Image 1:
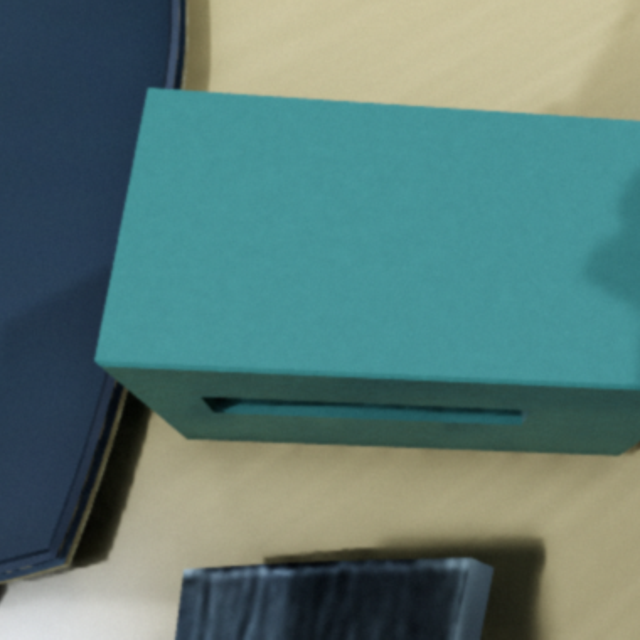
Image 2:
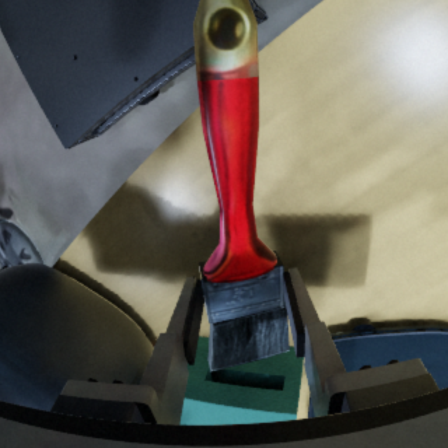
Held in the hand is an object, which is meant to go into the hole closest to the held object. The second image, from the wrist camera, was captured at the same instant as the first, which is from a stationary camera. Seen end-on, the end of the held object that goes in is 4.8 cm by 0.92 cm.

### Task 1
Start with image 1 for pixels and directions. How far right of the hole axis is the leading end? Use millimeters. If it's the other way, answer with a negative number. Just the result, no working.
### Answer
-3.5

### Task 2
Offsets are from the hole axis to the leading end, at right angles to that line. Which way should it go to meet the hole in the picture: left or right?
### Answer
Right

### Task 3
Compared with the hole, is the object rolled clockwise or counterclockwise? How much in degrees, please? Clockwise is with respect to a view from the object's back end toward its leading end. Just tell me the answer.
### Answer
counterclockwise, 27 degrees

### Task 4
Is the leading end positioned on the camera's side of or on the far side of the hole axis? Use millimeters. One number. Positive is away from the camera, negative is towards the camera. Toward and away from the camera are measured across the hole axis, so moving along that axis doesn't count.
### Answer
1.1

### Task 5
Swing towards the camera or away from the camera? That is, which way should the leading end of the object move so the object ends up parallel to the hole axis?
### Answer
towards

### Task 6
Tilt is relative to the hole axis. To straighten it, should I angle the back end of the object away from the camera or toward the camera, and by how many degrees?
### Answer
Away from the camera, 5 degrees

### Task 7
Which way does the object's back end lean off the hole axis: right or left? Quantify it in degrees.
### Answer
left, 1 degree
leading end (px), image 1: (334, 566)
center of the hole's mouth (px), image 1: (369, 411)
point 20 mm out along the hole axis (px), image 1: (359, 543)
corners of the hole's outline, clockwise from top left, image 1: (199, 396), (531, 410), (522, 425), (214, 412)
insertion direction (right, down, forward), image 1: [0.02, -0.92, 0.39]
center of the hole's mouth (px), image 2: (244, 379)
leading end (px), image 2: (248, 356)
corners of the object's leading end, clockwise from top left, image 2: (207, 359), (284, 340), (289, 351), (210, 371)
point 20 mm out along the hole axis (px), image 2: (243, 360)
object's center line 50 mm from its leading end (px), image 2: (243, 298)
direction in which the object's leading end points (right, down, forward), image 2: [0.09, 0.84, 0.53]
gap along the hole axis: 23.3 mm
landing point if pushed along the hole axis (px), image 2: (250, 378)
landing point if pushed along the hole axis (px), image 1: (347, 411)
